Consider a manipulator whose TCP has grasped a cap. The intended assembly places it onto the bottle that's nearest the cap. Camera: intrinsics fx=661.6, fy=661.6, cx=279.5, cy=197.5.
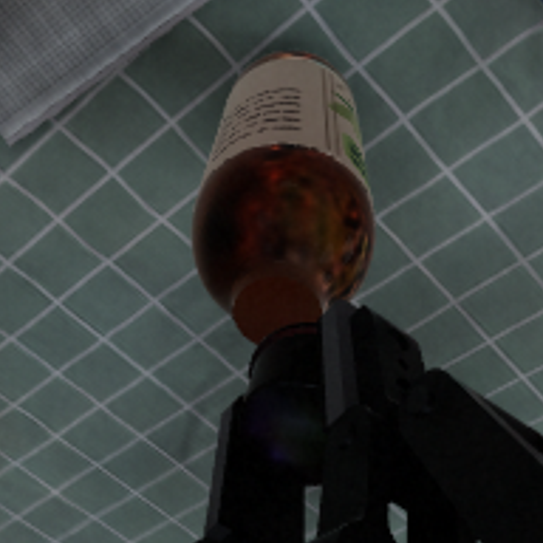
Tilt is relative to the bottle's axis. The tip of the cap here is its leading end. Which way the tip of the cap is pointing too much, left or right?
It points too much to the right.
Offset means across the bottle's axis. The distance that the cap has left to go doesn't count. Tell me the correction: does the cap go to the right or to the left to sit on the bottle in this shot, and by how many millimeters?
To the left, 10.6 millimeters
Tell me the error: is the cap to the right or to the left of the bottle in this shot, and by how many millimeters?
To the right, 10.6 millimeters
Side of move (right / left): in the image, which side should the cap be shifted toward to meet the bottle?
Left
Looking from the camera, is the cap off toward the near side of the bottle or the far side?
Near side
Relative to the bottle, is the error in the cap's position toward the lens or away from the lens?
Toward the lens
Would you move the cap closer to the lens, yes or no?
No
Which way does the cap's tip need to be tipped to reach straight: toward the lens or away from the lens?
Toward the lens, by 6°.
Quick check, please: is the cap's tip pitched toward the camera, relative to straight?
No
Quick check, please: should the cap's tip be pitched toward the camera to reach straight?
Yes
